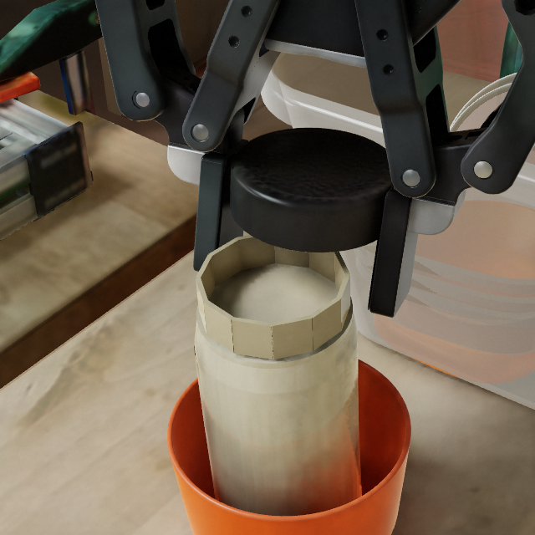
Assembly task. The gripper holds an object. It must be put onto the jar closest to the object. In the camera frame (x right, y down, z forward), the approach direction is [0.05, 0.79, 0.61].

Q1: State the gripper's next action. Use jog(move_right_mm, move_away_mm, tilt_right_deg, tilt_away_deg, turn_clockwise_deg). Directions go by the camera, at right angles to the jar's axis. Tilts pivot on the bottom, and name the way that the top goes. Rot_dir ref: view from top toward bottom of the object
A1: jog(-12.3, -23.7, -5, -5, 0)
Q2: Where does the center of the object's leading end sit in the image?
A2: (313, 210)
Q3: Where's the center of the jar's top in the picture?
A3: (272, 275)
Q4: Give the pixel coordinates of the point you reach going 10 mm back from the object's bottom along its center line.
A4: (315, 179)
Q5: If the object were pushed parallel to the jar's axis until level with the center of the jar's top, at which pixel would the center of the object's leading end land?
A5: (313, 224)
